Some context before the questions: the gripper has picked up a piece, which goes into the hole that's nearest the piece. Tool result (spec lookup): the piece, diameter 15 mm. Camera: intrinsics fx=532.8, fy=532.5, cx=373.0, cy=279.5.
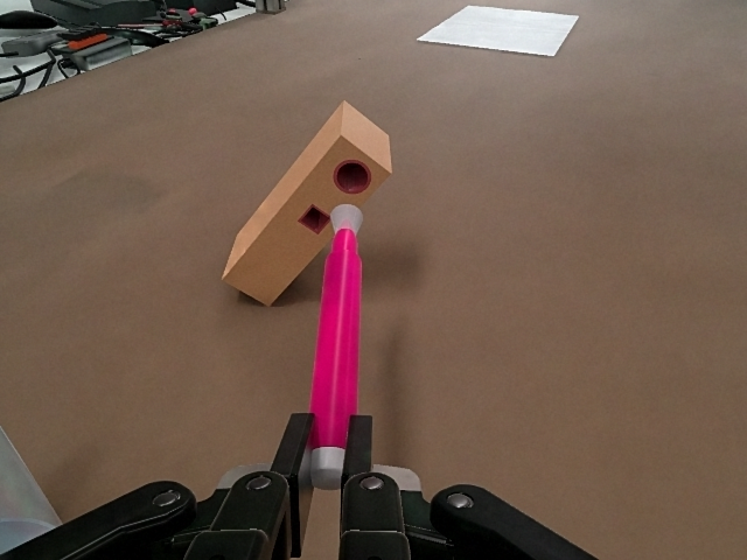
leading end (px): [346, 215]
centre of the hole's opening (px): [352, 177]
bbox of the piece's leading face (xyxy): [331, 202, 362, 227]
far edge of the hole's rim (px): [351, 191]
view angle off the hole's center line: 27°
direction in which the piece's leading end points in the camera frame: [0.00, -0.66, 0.75]
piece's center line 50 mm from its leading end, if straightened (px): [343, 281]
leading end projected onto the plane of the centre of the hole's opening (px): [348, 181]
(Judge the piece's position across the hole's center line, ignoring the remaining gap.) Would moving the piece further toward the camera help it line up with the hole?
Yes
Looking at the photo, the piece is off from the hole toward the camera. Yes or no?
No
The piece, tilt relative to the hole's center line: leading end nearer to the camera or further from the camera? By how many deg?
nearer, 4°
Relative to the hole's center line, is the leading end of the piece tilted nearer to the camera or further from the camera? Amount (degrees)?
nearer, 4°
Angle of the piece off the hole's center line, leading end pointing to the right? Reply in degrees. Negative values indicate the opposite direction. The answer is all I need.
0
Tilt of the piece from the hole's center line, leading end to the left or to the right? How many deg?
0°
